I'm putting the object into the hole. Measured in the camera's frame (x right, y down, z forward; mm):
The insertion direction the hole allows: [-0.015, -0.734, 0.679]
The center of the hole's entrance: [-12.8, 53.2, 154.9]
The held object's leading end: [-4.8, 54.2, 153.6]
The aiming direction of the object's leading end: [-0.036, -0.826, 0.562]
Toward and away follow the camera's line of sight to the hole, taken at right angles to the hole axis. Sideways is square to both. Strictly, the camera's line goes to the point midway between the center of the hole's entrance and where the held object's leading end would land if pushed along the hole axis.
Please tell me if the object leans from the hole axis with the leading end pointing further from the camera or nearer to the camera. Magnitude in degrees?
nearer, 8.5 degrees
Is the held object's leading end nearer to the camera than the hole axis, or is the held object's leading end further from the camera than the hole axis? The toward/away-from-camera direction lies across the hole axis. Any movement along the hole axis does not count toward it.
nearer
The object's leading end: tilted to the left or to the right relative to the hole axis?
left
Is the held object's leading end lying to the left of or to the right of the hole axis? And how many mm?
right, 8 mm
